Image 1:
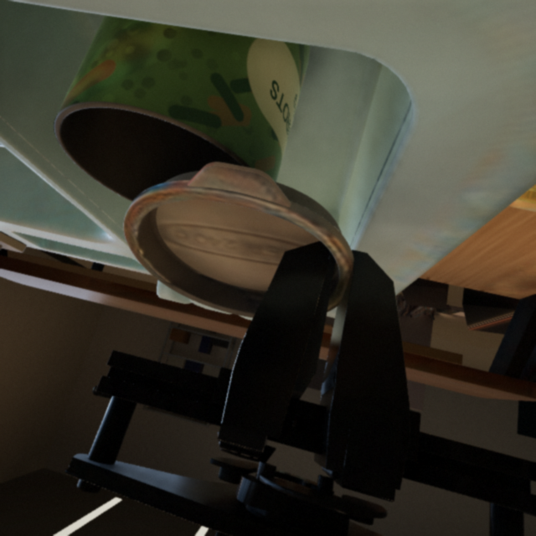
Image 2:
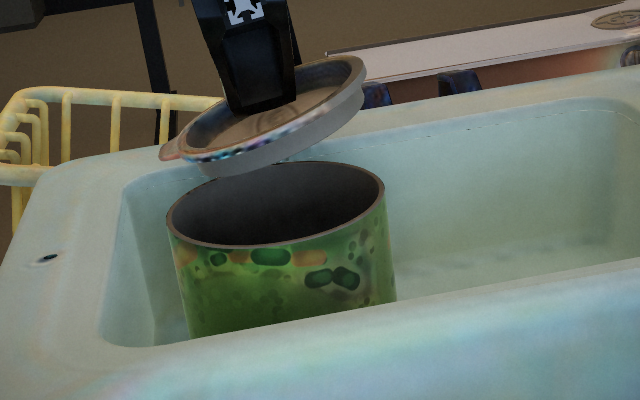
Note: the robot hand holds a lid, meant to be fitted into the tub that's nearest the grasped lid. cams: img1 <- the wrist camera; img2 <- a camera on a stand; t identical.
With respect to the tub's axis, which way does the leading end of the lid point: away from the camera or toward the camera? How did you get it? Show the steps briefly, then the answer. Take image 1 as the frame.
Leading end at [245, 240]
10 mm back along its center line: [236, 268]
If it were straight, that would be at [236, 272]
The difference has a component of 2.6 px toward the camera
At about 0.98 px/mm, that's 2.6 / 0.98 = 2.7 mm
Its tail end leans asin(2.7 / 10) = 16° that way, so its leading end points away from the camera
Answer: Away
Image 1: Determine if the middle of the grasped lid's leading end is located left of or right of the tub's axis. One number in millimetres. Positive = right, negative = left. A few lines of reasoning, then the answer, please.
Leading end at [245, 240], tub at [167, 180]
Gap along the axis ≈ 11.4 mm
Pushed straight in, it lands at [255, 206]
Its miss has a component of 91.0 px right
Scale that way ≈ 3.42 px/mm
Offset = 91.0 / 3.42 = 26.6 mm
Answer: 26.6
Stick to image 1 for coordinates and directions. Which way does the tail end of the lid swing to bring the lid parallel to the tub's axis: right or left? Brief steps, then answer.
Leading end at [245, 240]
10 mm back along its center line: [236, 268]
If it were straight, that would be at [236, 272]
The difference has a component of 2.0 px left
At about 3.53 px/mm, that's 2.0 / 3.53 = 0.6 mm
Its tail end leans asin(0.6 / 10) = 3° that way, so its leading end points right
Answer: Right
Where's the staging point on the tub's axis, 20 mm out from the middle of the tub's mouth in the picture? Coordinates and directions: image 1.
[145, 242]
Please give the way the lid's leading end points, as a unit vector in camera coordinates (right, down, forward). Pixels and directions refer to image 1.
[0.21, -0.83, 0.52]
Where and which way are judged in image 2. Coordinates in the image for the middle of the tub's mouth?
[275, 199]
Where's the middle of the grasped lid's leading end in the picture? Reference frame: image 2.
[279, 131]
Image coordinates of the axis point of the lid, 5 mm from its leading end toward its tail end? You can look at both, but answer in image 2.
[272, 117]
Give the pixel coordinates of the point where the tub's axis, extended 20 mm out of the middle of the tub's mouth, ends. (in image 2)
[264, 132]
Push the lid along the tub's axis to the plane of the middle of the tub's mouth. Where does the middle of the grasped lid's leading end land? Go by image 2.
[284, 166]
